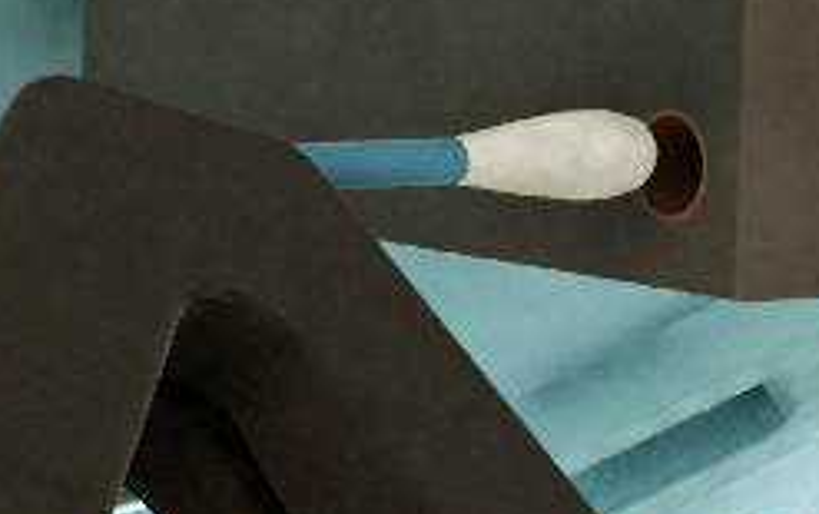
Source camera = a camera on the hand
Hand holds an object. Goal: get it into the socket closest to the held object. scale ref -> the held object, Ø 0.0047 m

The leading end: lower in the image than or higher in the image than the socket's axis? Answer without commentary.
Higher
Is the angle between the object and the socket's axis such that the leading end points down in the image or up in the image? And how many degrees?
1° up
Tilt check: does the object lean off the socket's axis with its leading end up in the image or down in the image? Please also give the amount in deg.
1° up
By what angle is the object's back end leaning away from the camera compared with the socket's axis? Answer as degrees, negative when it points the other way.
-7
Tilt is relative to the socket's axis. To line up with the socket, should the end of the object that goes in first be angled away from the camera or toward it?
toward
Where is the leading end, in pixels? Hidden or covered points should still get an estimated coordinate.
(645, 152)
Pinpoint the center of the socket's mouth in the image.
(669, 165)
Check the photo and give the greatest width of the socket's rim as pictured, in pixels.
100
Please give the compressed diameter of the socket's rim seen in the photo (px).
65
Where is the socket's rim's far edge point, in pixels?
(636, 166)
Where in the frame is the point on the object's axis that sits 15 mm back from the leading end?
(446, 160)
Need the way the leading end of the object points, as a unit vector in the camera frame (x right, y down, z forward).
[0.68, 0.04, 0.73]
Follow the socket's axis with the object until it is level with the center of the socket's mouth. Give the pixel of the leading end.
(669, 152)
